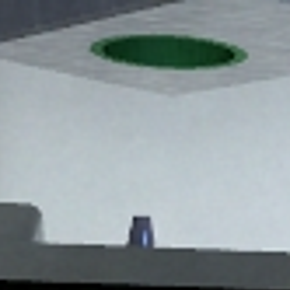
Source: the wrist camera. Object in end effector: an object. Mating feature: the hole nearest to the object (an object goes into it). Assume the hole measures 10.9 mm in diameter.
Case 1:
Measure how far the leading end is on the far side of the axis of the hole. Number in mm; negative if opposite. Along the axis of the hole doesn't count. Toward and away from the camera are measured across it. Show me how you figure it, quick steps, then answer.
Leading end at (141, 216), hole at (168, 52)
Gap along the axis ≈ 13.6 mm
Pushed straight in, it lands at (148, 46)
Its miss has a component of 5.1 px towards the camera
Scale that way ≈ 2.7 px/mm
Offset = 5.1 / 2.7 = 1.9 mm
So: -1.9
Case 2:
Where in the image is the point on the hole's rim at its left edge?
(101, 49)
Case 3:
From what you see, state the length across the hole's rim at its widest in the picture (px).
133 px
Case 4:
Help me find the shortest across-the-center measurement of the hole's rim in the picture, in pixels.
29 px
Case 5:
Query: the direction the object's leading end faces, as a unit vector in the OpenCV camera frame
[0.03, -1.00, -0.07]
